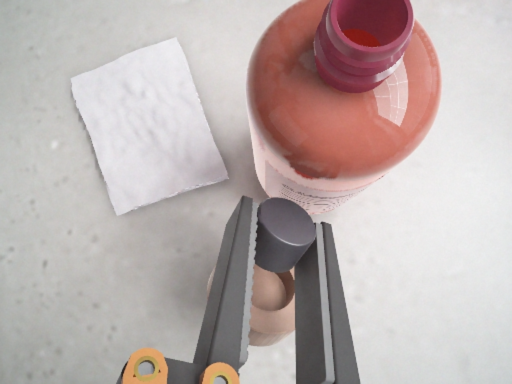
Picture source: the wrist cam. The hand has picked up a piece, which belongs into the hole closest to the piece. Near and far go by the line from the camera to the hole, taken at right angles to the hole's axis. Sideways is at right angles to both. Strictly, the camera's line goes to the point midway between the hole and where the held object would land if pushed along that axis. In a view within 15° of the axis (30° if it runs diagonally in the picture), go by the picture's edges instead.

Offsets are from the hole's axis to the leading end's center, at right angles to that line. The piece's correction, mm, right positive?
7.5 mm
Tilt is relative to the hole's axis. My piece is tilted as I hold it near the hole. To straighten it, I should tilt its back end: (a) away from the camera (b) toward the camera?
b
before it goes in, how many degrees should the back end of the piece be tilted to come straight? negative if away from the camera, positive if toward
+7.9°
